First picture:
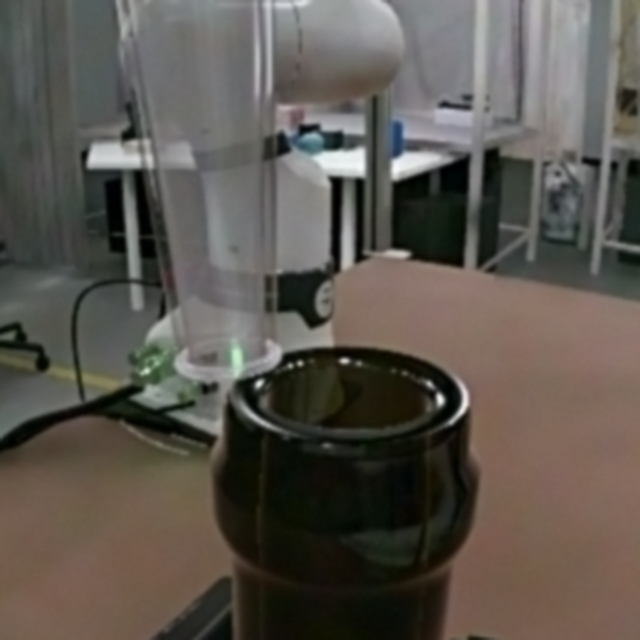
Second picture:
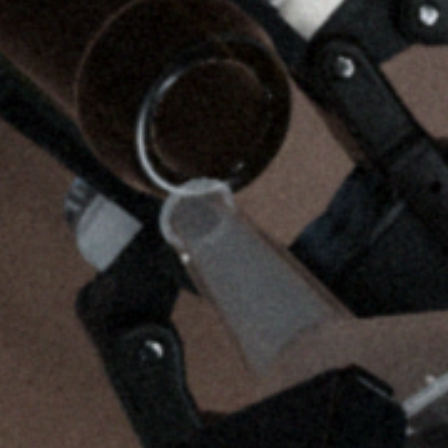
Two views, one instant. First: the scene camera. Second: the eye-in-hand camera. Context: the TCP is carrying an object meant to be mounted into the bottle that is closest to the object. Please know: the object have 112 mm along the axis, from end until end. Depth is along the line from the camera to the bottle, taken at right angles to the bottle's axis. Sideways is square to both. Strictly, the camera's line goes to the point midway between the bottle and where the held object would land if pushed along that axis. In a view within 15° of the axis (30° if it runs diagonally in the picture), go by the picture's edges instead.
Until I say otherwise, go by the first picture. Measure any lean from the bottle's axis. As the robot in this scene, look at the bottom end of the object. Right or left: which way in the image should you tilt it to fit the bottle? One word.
left
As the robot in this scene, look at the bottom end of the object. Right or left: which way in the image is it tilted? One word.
right
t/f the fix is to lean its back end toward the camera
true
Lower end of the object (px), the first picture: (228, 364)
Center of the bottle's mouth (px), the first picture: (348, 389)
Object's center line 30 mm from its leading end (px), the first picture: (202, 95)
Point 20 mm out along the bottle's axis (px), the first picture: (351, 219)
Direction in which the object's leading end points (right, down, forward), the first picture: [0.07, 0.90, 0.44]
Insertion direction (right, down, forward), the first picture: [0.00, 0.88, 0.48]
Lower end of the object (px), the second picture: (196, 211)
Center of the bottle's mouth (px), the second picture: (214, 121)
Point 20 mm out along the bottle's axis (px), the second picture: (275, 175)
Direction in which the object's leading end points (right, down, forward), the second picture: [-0.43, -0.38, 0.82]
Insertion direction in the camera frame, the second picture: [-0.49, -0.34, 0.80]
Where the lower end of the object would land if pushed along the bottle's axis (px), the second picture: (186, 201)
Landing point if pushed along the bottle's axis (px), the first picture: (230, 393)
